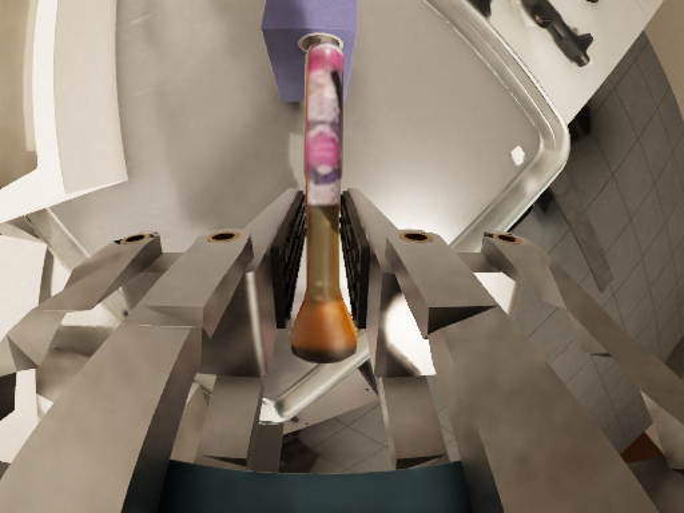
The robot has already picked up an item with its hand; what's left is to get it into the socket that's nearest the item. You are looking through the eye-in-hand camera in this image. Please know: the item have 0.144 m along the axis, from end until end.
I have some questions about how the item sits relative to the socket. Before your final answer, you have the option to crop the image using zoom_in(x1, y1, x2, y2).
zoom_in(240, 0, 490, 250)
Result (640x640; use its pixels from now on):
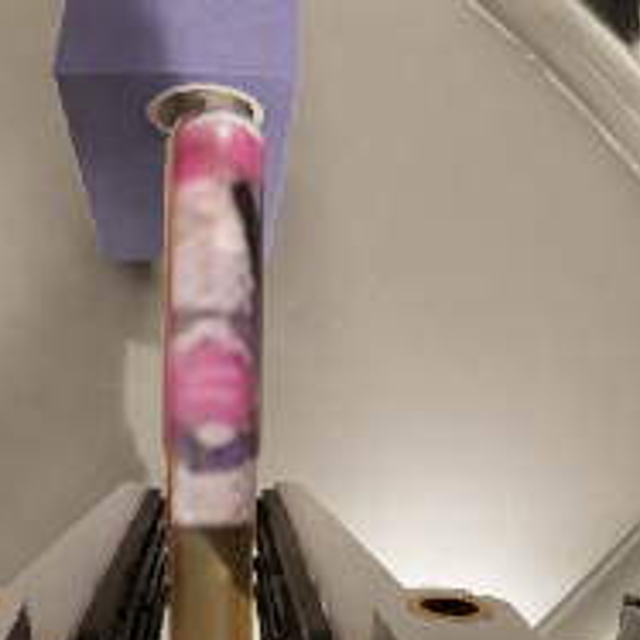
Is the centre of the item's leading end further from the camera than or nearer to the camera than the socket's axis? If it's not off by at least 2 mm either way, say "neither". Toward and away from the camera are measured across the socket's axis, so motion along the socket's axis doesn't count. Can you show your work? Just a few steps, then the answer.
Leading end at x=216, y=121, socket at x=205, y=113
Gap along the axis ≈ 11.4 mm
Pushed straight in, it lands at x=219, y=73
Its miss has a component of 40.7 px nearer to the camera
Scale that way ≈ 3.16 px/mm
Offset = 40.7 / 3.16 = 12.9 mm
Answer: nearer
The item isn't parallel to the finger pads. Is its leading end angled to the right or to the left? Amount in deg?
0°
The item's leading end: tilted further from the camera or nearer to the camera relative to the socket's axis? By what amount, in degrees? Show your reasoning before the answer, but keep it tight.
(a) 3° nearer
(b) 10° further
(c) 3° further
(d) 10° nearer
If it were straight, the item would be seen about 53° from end-on
It's seen about 63° from end-on
Its back end leans 63 - 53 = 10° further from the camera, so its leading end points nearer to the camera
Answer: d
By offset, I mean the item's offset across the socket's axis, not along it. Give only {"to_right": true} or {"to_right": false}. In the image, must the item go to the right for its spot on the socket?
{"to_right": false}
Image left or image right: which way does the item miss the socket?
Image right
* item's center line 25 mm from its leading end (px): x=213, y=251
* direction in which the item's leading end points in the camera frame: [0.01, -0.98, -0.19]
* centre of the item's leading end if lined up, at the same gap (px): x=201, y=159
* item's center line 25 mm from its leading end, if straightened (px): x=209, y=241
